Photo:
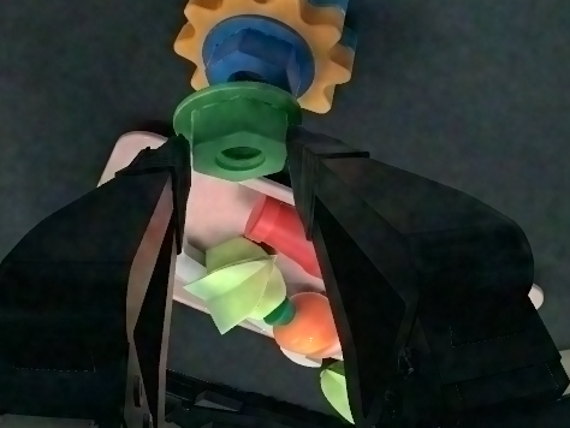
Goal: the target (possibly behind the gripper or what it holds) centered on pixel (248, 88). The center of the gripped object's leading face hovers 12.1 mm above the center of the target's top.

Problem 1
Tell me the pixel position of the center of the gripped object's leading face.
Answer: (237, 118)
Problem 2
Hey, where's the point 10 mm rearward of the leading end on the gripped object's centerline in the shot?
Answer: (239, 151)
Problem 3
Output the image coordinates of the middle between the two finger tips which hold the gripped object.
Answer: (235, 138)
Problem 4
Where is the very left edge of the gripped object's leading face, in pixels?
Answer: (173, 114)
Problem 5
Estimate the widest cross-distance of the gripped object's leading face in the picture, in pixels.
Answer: 129 px
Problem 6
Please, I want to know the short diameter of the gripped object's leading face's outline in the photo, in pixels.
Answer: 70 px
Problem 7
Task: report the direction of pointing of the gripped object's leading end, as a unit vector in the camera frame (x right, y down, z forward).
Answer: [-0.02, -0.82, 0.56]
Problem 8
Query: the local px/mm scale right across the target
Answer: 3.6
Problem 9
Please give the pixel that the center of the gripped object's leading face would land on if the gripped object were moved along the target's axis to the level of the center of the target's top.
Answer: (249, 87)
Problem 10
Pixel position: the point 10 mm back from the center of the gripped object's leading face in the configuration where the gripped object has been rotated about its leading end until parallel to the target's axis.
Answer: (227, 146)
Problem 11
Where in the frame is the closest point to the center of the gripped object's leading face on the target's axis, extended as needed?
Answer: (237, 119)
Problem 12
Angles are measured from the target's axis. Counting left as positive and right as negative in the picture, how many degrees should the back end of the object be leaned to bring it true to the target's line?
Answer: 20°
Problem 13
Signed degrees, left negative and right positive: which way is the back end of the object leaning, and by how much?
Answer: +20°
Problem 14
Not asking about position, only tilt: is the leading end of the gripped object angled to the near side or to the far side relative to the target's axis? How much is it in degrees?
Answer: Near side, 6°
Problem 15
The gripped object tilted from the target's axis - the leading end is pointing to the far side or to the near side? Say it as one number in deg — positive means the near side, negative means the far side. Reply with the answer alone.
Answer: +6
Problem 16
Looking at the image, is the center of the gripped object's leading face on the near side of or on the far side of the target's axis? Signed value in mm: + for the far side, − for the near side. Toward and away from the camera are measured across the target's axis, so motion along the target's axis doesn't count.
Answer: -0.4
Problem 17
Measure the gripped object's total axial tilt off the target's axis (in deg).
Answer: 21°
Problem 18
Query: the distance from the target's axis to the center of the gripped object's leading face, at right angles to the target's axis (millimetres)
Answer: 0.4 mm
